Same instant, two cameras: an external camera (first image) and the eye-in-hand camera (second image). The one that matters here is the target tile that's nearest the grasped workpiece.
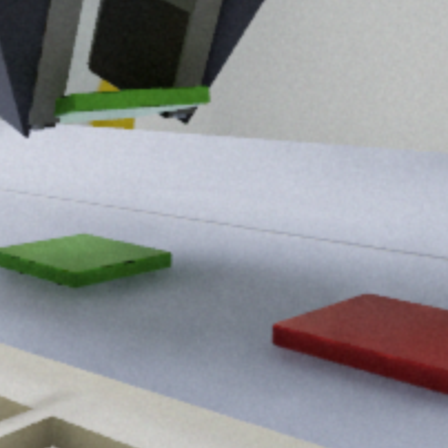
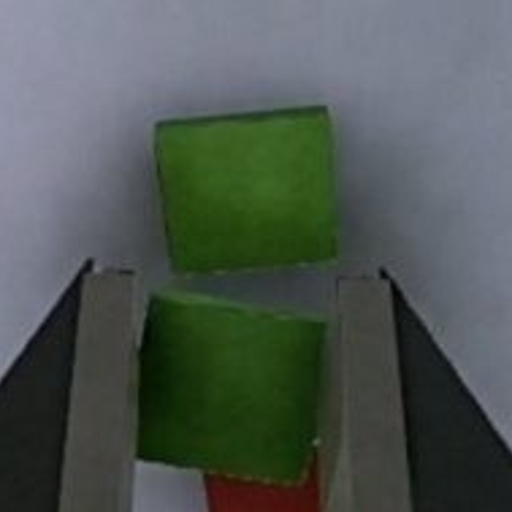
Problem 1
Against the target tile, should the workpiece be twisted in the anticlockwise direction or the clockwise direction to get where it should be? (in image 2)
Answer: anticlockwise
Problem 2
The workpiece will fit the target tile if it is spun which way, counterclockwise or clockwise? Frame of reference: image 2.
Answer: counterclockwise
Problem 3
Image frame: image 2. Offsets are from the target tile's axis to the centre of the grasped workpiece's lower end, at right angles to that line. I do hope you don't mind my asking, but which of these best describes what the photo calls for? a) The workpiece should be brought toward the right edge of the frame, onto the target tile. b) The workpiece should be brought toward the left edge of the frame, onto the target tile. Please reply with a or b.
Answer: a
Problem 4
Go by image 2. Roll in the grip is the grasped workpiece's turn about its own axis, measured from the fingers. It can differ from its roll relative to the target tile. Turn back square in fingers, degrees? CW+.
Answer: -9.5°
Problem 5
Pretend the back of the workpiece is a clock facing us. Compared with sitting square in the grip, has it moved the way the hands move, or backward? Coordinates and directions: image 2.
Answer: It has moved the way the hands move, 9.5°.
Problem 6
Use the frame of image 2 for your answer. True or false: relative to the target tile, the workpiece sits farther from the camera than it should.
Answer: True
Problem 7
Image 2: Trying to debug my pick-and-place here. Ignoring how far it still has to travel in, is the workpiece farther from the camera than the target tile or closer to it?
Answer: Farther
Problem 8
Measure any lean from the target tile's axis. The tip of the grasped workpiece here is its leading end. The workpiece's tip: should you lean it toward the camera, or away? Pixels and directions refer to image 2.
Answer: toward
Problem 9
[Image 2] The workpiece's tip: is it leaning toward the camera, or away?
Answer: away
